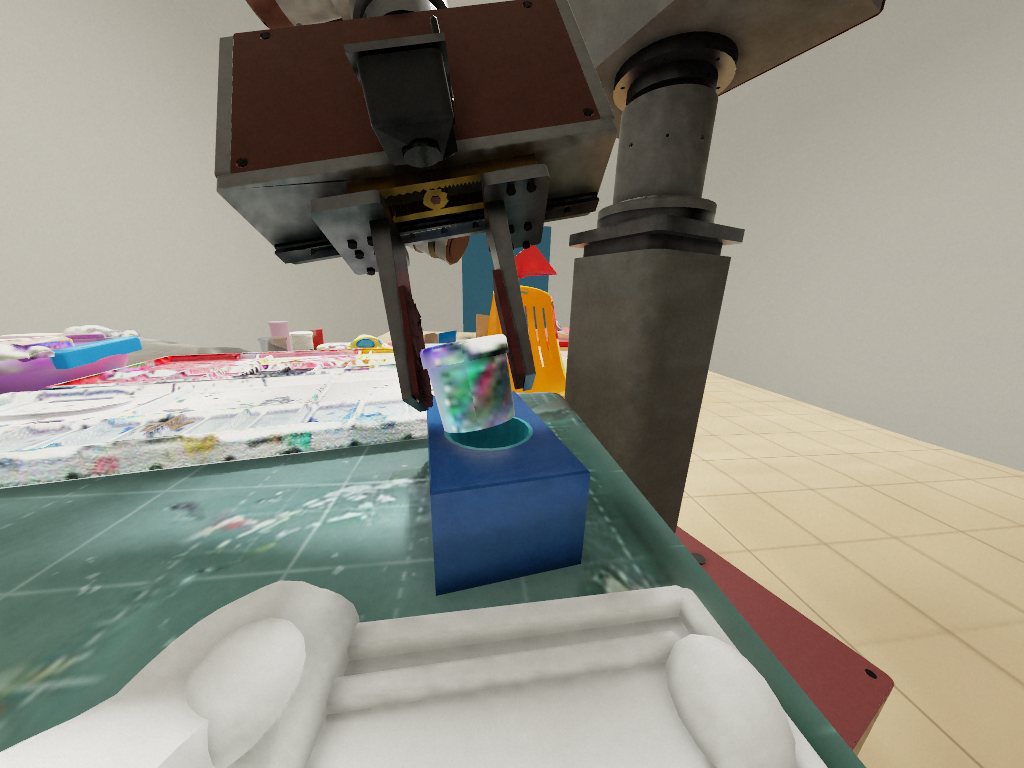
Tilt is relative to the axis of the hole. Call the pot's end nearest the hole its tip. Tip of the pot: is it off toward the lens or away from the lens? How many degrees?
Toward the lens, 10.1°
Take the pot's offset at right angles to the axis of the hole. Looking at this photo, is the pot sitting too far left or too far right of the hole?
It's sitting too far left.
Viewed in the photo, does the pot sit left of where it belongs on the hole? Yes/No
Yes
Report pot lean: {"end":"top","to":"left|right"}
{"end":"top","to":"left"}
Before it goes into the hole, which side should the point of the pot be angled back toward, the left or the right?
It should be angled back toward the left.
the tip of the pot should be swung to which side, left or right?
left
